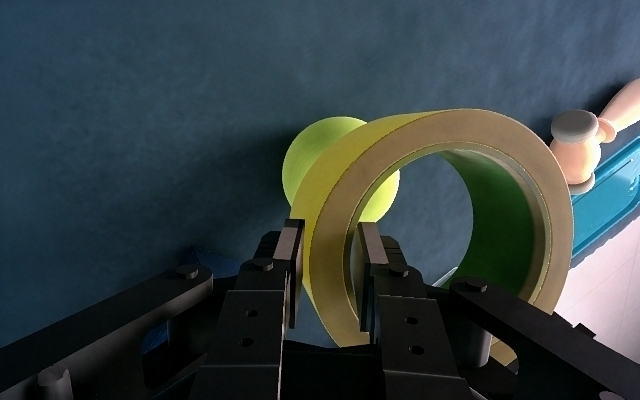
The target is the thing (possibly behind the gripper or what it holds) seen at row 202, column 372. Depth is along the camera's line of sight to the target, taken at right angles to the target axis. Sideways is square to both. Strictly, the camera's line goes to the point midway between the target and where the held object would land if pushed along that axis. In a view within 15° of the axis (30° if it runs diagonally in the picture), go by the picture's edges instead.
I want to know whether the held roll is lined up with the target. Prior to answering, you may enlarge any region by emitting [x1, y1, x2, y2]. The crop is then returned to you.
[230, 30, 590, 390]
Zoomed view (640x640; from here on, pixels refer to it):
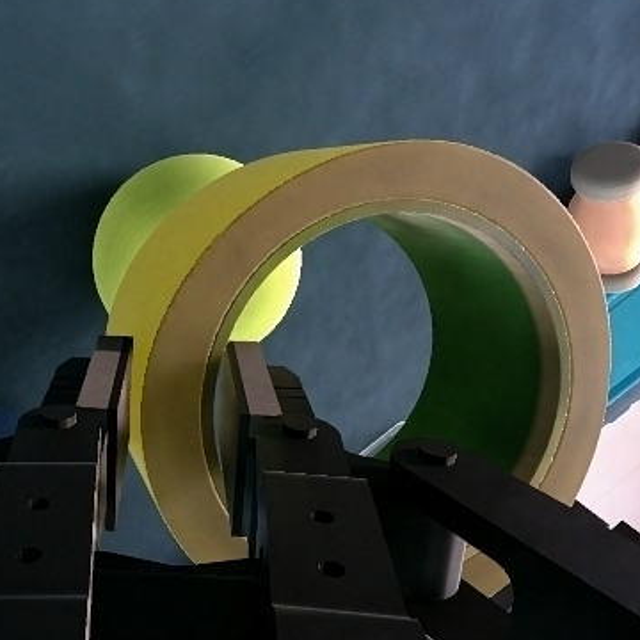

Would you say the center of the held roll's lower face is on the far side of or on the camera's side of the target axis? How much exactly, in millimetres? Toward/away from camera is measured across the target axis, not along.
far side, 0.4 mm

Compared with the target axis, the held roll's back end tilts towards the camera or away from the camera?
towards

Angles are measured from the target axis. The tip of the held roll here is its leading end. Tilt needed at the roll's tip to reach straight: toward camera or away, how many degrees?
Toward, 26.3°

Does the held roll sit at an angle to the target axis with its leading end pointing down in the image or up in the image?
down

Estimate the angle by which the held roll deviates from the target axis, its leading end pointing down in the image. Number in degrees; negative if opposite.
+5.1

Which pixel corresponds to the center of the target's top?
[252, 307]

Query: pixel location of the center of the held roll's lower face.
[301, 348]

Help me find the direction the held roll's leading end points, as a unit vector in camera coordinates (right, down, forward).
[-0.21, -0.15, 0.97]

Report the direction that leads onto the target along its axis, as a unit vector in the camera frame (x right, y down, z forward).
[-0.47, -0.47, 0.75]

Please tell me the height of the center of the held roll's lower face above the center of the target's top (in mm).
22.5 mm

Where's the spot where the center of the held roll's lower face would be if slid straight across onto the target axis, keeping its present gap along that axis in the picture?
[300, 347]

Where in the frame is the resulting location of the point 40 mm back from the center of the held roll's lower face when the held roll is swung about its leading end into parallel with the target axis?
[409, 439]

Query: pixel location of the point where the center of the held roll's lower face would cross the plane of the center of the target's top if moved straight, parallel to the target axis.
[253, 307]
